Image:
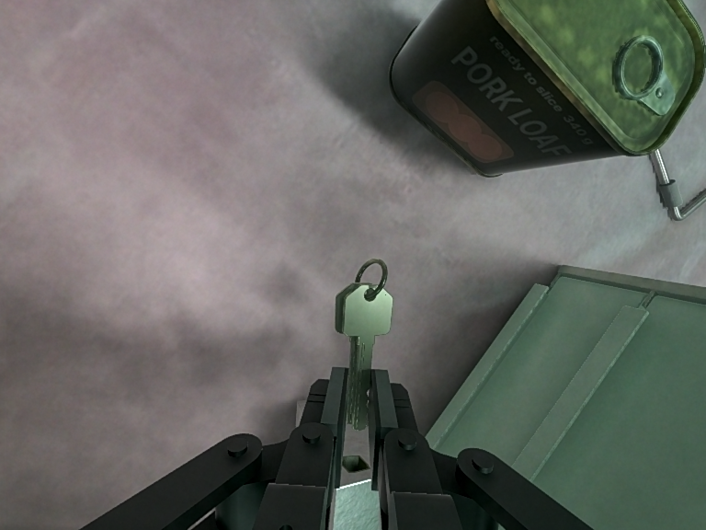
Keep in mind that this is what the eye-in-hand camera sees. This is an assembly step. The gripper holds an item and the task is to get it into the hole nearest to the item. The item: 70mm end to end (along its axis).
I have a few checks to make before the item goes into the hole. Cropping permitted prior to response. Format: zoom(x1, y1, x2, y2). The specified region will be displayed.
zoom(260, 320, 460, 520)
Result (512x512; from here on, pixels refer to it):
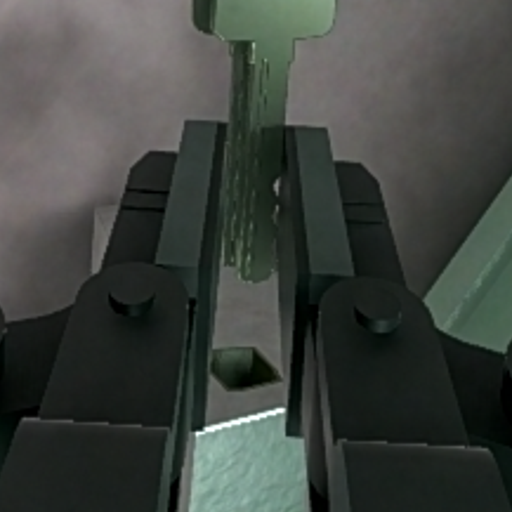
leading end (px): x=244, y=273
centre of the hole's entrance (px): x=239, y=366
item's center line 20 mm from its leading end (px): x=252, y=155
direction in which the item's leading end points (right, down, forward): [-0.06, 0.99, 0.12]
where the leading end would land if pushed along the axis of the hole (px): x=234, y=387
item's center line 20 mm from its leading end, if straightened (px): x=255, y=156

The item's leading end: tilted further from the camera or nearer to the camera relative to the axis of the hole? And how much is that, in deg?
0 degrees

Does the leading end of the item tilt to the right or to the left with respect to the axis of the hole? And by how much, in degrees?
1 degree right

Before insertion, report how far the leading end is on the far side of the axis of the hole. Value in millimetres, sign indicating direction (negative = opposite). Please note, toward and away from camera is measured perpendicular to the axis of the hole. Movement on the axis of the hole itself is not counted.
-4.7

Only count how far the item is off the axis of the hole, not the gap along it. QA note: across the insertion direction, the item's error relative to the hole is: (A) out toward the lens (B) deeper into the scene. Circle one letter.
A
